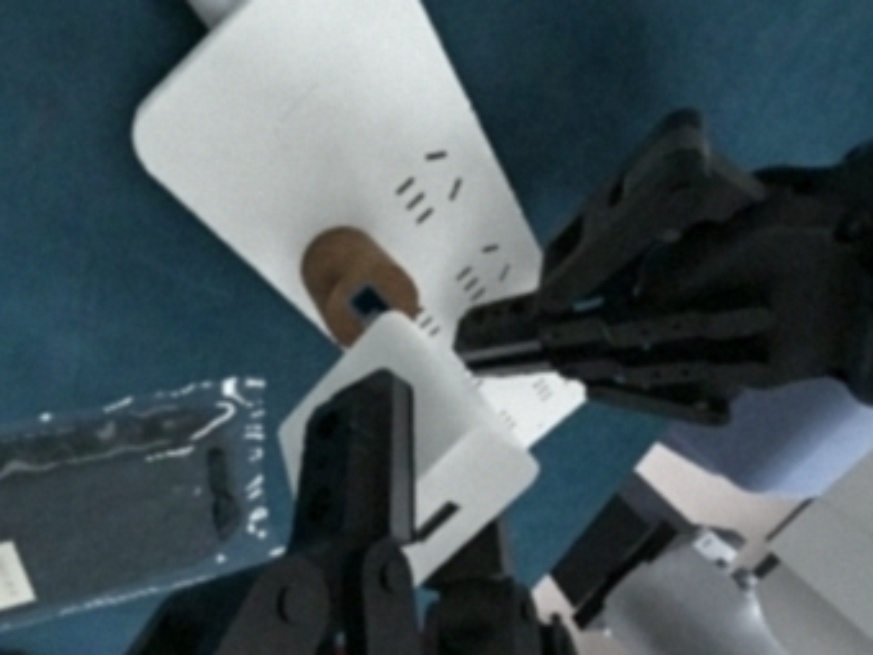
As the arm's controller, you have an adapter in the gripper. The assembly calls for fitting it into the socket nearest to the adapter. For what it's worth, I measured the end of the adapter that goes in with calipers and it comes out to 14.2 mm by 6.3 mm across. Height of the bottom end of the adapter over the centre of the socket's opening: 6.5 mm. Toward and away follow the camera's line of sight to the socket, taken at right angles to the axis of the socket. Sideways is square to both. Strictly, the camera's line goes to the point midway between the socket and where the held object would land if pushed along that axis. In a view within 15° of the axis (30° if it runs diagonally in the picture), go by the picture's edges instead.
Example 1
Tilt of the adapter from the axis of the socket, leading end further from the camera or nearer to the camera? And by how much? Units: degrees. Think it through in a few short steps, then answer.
Leading end at [383, 327]
50 mm back along its center line: [451, 430]
If it were straight, that would be at [455, 426]
The difference has a component of 1.1 px further from the camera
At about 2.88 px/mm, that's 1.1 / 2.88 = 0.4 mm
Its back end leans asin(0.4 / 50) = 0° that way
Answer: 0 deg
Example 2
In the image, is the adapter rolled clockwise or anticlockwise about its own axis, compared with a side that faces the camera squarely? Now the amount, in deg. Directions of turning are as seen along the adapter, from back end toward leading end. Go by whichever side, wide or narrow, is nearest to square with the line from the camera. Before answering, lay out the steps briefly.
Across its leading end, its midline runs from [376, 335] to [390, 320]
Square to the camera, that would run from [374, 333] to [392, 322]
So it's rolled about 16° anticlockwise
Answer: anticlockwise, 16 deg
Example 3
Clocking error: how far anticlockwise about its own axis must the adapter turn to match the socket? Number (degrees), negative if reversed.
-8
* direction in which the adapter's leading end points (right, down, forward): [-0.38, -0.60, 0.70]
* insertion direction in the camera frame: [-0.40, -0.58, 0.71]
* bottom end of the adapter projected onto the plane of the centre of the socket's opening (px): [376, 318]
